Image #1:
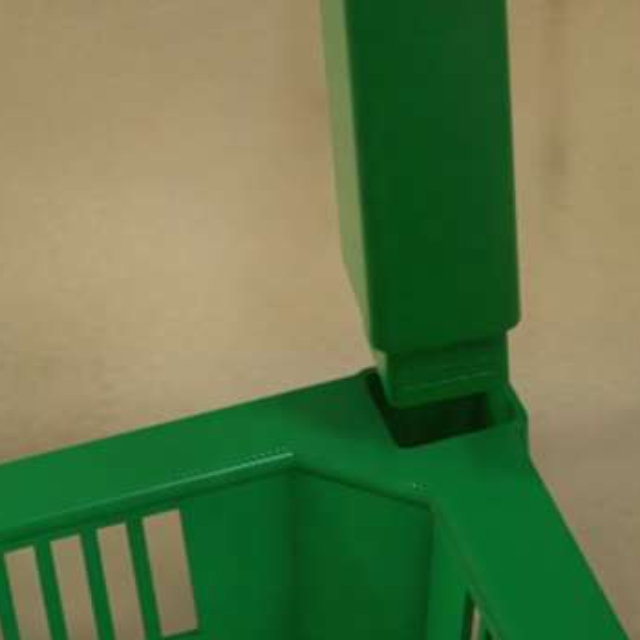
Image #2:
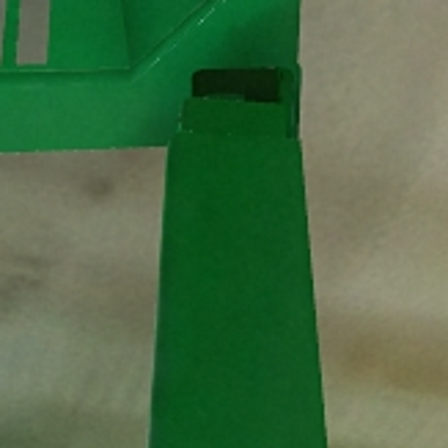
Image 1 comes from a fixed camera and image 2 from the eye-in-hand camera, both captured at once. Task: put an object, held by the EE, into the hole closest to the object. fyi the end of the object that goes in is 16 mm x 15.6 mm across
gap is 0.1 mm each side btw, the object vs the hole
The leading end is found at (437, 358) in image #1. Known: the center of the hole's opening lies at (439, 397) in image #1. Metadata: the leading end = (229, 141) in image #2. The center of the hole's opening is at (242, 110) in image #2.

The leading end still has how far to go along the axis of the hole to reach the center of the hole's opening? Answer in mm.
8.8 mm
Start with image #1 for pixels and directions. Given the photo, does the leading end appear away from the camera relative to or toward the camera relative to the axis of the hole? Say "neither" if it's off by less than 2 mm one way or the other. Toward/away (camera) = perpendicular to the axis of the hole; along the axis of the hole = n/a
Toward
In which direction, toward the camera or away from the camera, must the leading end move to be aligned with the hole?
Away
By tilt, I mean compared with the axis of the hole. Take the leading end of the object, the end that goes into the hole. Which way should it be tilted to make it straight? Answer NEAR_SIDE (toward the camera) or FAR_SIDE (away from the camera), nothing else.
NEAR_SIDE
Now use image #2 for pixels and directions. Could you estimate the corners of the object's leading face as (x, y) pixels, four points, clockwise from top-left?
(181, 95), (284, 103), (273, 183), (176, 177)
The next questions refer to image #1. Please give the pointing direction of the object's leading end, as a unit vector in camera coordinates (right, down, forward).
[0.10, 0.72, 0.69]
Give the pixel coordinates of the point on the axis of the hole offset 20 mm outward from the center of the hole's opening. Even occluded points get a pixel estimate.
(430, 274)
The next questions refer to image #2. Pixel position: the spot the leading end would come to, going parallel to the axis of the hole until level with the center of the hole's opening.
(225, 107)
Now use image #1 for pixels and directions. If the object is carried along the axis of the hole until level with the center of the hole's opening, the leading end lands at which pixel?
(441, 411)
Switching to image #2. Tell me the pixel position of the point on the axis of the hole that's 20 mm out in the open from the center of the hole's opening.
(253, 189)
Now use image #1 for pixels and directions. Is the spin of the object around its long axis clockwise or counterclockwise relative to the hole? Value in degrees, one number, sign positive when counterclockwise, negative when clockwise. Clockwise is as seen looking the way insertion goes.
-5
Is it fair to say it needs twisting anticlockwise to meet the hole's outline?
Yes
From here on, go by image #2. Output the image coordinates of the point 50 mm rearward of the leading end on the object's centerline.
(230, 387)
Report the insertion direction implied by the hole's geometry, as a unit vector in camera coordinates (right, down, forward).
[-0.14, -0.65, 0.74]
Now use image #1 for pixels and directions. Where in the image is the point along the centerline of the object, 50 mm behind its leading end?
(416, 47)
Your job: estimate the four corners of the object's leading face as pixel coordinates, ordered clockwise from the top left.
(363, 330), (482, 306), (512, 386), (391, 411)
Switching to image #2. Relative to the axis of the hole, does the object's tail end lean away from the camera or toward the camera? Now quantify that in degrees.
Toward, 1 degree
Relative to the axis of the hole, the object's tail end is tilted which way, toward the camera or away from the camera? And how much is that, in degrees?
Toward, 1 degree
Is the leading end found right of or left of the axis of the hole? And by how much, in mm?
Left, 2.7 mm
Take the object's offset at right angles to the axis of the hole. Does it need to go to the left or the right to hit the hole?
right
